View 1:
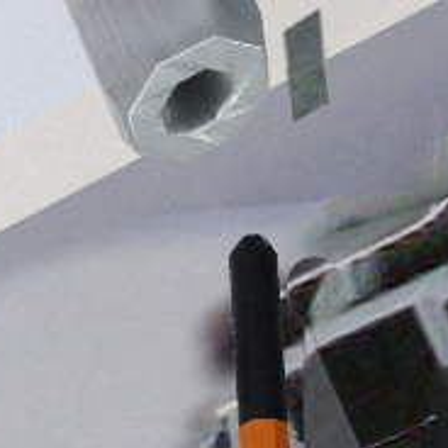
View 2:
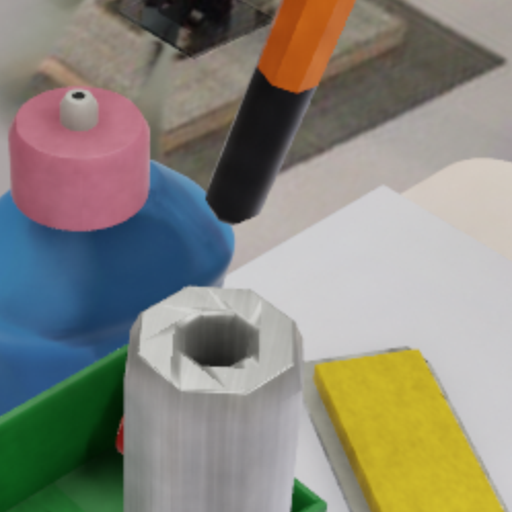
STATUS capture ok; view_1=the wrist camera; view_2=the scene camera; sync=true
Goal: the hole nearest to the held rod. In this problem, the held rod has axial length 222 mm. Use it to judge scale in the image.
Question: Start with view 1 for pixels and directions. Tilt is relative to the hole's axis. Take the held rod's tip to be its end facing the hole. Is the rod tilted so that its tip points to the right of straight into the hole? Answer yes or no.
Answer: yes
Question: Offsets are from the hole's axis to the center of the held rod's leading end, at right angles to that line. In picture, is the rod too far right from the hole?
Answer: No
